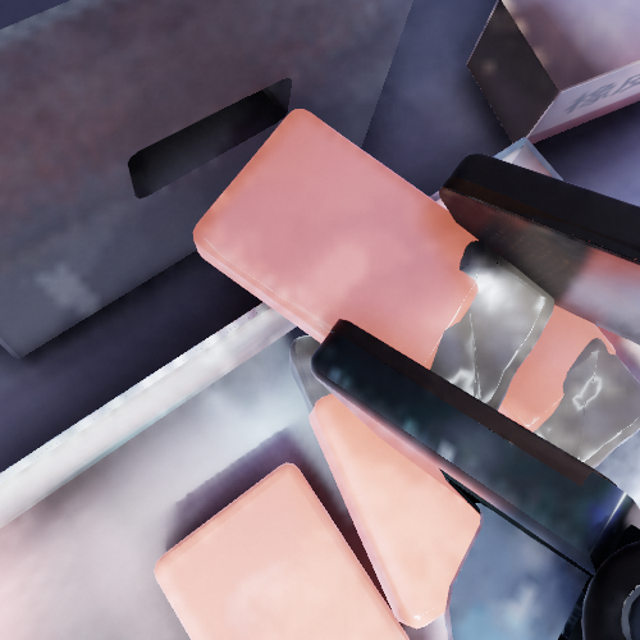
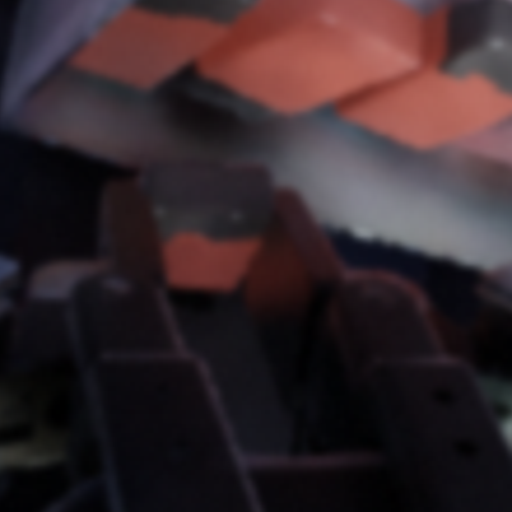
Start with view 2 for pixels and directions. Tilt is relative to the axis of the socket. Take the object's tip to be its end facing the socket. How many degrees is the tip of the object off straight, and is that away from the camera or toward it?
15°, away from the camera
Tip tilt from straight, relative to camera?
15° away from the camera.
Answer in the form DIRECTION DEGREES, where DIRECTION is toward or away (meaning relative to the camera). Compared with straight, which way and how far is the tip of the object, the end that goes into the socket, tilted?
away 15
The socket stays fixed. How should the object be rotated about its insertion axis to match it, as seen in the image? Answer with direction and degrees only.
clockwise 8 degrees
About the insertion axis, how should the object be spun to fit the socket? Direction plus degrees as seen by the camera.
CW 8°
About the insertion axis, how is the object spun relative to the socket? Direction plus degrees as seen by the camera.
CCW 8°
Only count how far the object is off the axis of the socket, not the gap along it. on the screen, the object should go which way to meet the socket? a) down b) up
a
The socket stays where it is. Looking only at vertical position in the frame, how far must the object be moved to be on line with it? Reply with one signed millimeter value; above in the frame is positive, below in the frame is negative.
-0.8 mm
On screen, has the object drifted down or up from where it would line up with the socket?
Up
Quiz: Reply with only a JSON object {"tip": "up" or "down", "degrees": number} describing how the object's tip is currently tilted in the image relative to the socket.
{"tip": "down", "degrees": 13}
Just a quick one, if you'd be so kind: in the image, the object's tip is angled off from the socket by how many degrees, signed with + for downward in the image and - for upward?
+13°
